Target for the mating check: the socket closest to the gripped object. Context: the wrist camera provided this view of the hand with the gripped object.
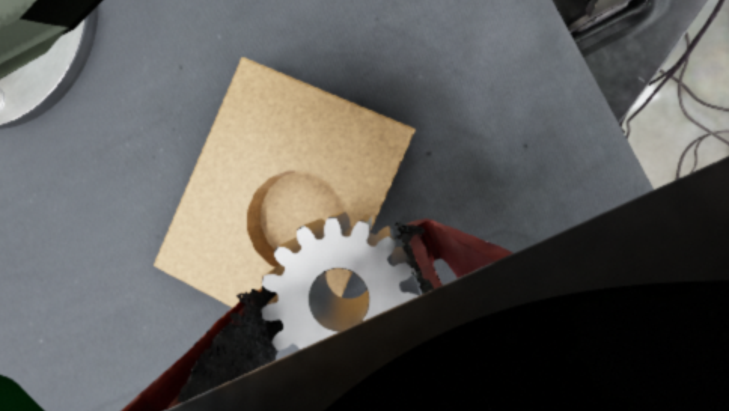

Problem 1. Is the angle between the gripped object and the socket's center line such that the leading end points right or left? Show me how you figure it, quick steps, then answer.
Leading end at (348, 274)
20 mm back along its center line: (341, 293)
If it were straight, that would be at (338, 298)
The difference has a component of 3.1 px right
At about 3.6 px/mm, that's 3.1 / 3.6 = 0.9 mm
Its back end leans asin(0.9 / 20) = 3° that way, so its leading end points left
Answer: left

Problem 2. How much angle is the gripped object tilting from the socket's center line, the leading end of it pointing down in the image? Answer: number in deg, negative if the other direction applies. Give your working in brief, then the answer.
Leading end at (348, 274)
20 mm back along its center line: (341, 293)
If it were straight, that would be at (338, 298)
The difference has a component of 5.0 px up in the image
At about 3.68 px/mm, that's 5.0 / 3.68 = 1.4 mm
Its back end leans asin(1.4 / 20) = 4° that way, so its leading end points down in the image
Answer: 4

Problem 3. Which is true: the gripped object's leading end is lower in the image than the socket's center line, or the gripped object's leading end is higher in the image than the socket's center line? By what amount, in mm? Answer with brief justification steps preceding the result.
Leading end at (348, 274), socket at (294, 221)
Gap along the axis ≈ 32.1 mm
Pushed straight in, it lands at (359, 251)
Its miss has a component of 28.5 px down in the image
Scale that way ≈ 2.26 px/mm
Offset = 28.5 / 2.26 = 12.6 mm
Answer: lower, 12.6 mm

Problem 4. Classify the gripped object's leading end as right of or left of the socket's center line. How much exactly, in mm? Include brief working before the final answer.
Leading end at (348, 274), socket at (294, 221)
Gap along the axis ≈ 32.1 mm
Pushed straight in, it lands at (359, 251)
Its miss has a component of 64.8 px right
Scale that way ≈ 2.21 px/mm
Offset = 64.8 / 2.21 = 29.3 mm
Answer: right, 29.3 mm
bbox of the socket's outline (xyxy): [247, 170, 345, 272]
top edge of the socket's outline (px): (295, 170)
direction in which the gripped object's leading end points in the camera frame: [0.07, 0.09, 0.99]
